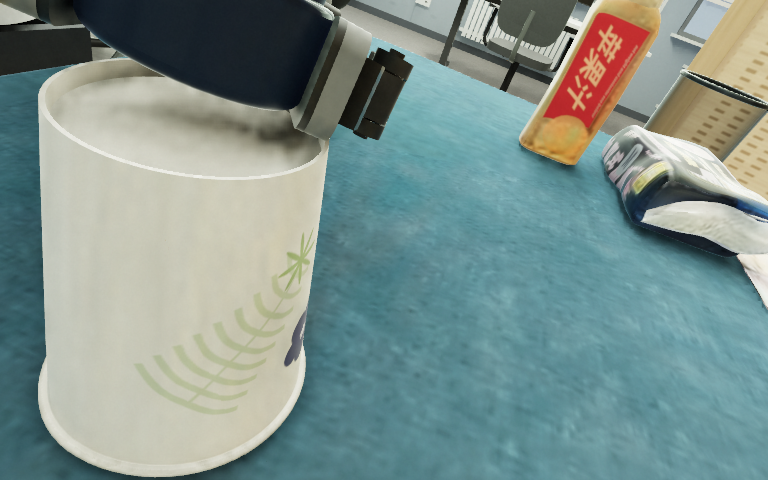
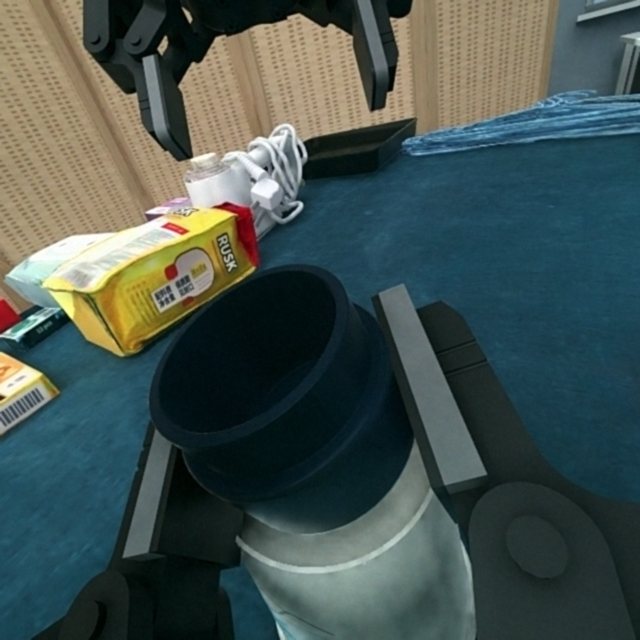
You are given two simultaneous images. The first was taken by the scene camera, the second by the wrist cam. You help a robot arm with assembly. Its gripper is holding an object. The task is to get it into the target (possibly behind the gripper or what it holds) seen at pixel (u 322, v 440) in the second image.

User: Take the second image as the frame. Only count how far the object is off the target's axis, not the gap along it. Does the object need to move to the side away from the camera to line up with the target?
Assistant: Yes
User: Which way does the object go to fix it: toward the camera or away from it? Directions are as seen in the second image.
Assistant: Away from the camera, 3.0 mm.
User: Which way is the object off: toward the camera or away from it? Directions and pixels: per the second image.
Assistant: Toward the camera, 3.0 mm.
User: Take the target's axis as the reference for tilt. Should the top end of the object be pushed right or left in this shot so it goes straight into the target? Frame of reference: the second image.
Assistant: Right.
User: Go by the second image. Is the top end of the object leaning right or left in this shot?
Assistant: Left.
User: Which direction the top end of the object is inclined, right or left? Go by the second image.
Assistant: It is inclined to the left.
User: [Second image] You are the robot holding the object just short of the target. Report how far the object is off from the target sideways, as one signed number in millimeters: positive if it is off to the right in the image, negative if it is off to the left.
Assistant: +0.9 mm
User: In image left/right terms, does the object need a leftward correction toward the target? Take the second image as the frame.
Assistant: Yes
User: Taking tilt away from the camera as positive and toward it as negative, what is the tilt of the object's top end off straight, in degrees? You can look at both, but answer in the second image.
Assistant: -4°
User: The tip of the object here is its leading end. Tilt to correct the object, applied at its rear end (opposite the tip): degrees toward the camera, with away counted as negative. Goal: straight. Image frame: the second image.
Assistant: -4°
